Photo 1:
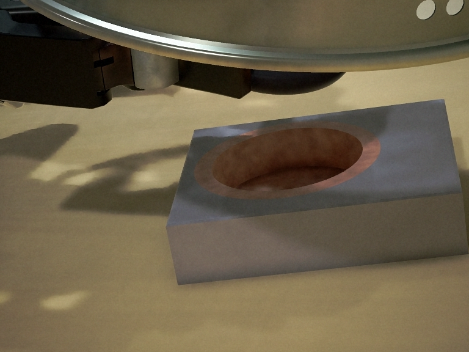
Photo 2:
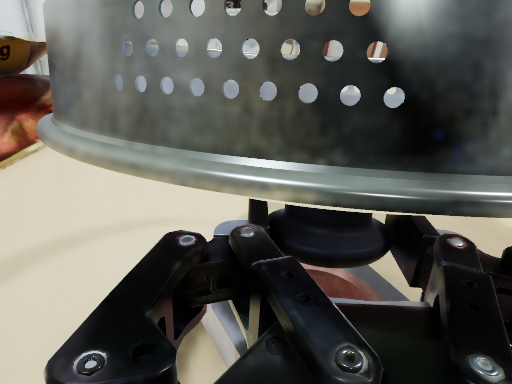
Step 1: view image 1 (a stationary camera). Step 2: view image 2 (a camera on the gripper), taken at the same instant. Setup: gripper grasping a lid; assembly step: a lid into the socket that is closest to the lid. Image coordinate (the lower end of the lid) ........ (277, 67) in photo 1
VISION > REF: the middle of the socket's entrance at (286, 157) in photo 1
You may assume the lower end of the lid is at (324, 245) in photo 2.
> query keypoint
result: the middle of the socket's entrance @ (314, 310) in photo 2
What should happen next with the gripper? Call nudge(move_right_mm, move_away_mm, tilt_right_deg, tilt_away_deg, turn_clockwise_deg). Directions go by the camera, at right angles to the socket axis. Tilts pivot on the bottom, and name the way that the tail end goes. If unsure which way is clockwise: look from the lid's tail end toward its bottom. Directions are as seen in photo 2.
nudge(0.4, -2.5, 3, -14, 0)
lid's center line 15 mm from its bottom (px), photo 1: (279, 30)
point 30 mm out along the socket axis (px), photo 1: (274, 83)
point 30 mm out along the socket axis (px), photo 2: (322, 261)
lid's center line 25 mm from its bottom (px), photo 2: (329, 189)
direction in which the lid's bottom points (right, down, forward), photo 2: [-0.04, 0.96, 0.28]
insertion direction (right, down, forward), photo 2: [-0.04, 0.86, 0.50]
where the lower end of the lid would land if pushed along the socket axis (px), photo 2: (314, 306)
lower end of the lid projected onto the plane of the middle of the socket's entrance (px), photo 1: (291, 158)
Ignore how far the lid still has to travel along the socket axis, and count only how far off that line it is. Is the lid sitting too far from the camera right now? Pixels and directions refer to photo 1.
No
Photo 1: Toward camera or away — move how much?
2 mm away from the camera.
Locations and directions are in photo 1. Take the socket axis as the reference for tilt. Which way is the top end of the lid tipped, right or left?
It's tipped right.
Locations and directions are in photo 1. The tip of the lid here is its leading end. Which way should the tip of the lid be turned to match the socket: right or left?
Right
